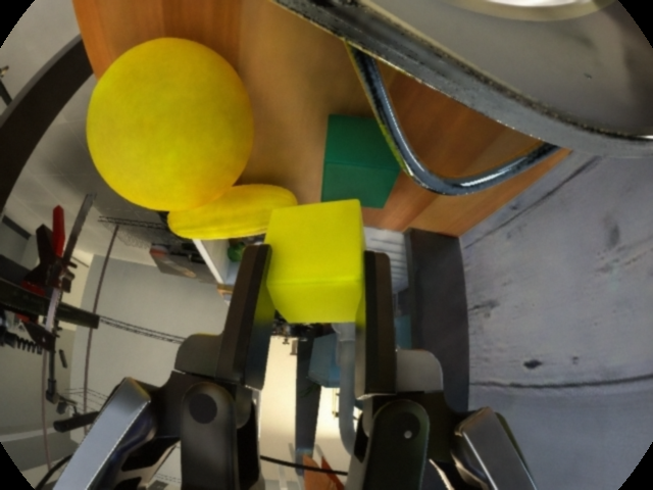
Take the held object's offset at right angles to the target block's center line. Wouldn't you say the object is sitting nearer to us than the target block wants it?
Yes
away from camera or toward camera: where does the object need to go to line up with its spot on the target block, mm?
away from camera, 2.6 mm
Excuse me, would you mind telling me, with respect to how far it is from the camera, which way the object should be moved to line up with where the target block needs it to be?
Farther from the camera
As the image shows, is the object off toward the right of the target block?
No
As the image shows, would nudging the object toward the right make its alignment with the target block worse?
No
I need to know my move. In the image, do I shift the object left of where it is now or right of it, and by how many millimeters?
Right of it, 12.3 mm
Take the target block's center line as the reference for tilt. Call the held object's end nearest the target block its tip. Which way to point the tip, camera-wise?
Toward the camera.
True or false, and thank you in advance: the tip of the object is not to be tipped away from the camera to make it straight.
True
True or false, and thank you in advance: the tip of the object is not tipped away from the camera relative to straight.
False
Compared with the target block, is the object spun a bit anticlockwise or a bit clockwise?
anticlockwise
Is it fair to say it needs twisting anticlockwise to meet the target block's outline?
No
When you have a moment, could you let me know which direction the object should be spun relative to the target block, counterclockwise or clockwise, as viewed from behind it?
Clockwise
